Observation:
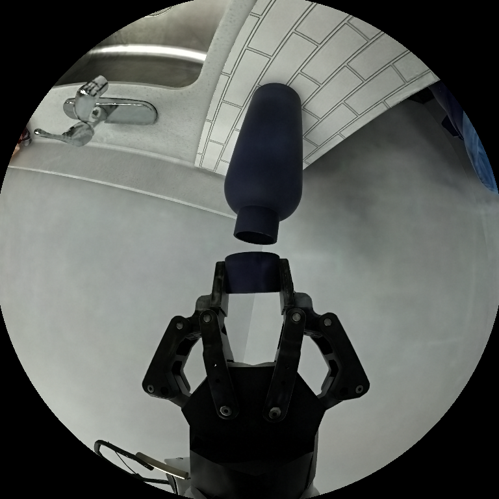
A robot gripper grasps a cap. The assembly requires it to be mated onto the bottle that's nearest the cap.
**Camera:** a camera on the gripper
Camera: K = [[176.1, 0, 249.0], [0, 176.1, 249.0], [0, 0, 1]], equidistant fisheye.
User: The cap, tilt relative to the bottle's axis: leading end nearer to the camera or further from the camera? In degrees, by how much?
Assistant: 2.2° further
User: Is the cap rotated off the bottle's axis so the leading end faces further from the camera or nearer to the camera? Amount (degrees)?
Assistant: 2.2° further
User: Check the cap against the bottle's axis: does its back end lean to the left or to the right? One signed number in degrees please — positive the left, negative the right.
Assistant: -11.0
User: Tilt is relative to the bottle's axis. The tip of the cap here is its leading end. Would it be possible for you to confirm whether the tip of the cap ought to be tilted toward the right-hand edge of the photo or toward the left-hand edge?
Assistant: It ought to be tilted toward the right-hand edge.
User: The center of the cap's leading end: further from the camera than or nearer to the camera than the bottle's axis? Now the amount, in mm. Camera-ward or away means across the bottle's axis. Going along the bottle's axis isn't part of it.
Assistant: Hard to tell from this view: probably between 11 mm nearer and 2 mm further. I'd look again from closer, or from another side.
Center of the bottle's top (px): (255, 238)
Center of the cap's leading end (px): (252, 257)
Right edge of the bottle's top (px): (276, 242)
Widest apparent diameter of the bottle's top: 44 px
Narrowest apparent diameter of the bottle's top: 13 px
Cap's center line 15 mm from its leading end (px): (252, 277)
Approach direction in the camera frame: [0.16, -0.96, 0.22]
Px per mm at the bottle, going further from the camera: 0.3
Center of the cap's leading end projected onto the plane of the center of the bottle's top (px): (255, 236)
